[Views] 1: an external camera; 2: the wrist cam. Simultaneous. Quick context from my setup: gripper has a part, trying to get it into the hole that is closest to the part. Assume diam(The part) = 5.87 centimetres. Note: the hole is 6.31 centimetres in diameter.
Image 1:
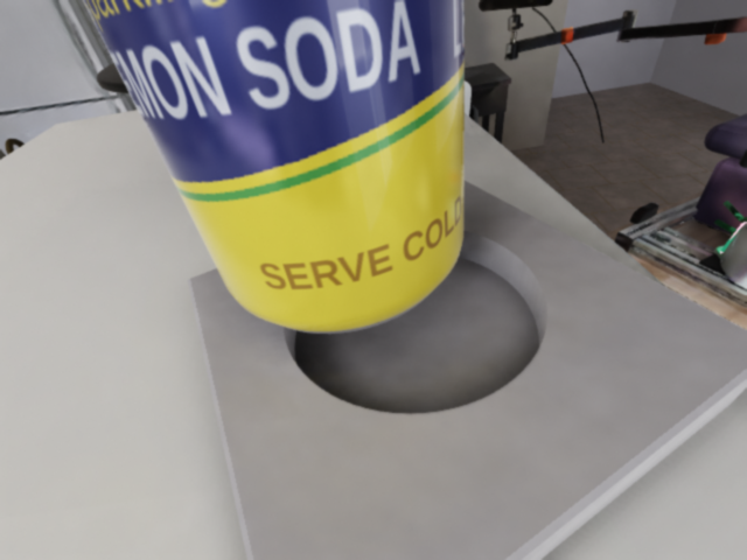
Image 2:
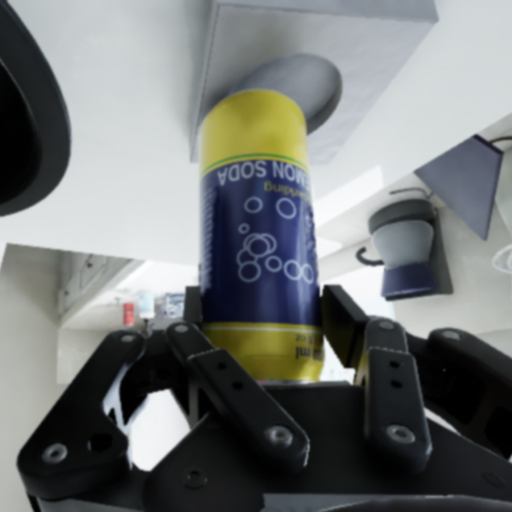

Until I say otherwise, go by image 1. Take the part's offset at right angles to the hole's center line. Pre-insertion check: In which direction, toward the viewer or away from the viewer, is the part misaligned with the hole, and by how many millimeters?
Away from the viewer, 10.3 mm

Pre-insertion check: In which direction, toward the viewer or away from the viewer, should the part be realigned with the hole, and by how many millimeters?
Toward the viewer, 10.3 mm

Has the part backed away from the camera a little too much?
Yes

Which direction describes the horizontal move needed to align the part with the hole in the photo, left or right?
Right

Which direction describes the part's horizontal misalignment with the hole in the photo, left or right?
Left

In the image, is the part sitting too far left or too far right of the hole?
Left

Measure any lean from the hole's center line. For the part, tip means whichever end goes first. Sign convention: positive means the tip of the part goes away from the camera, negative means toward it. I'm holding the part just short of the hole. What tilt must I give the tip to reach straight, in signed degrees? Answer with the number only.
3

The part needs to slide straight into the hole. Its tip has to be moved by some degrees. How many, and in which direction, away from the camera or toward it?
3 degrees, away from the camera.
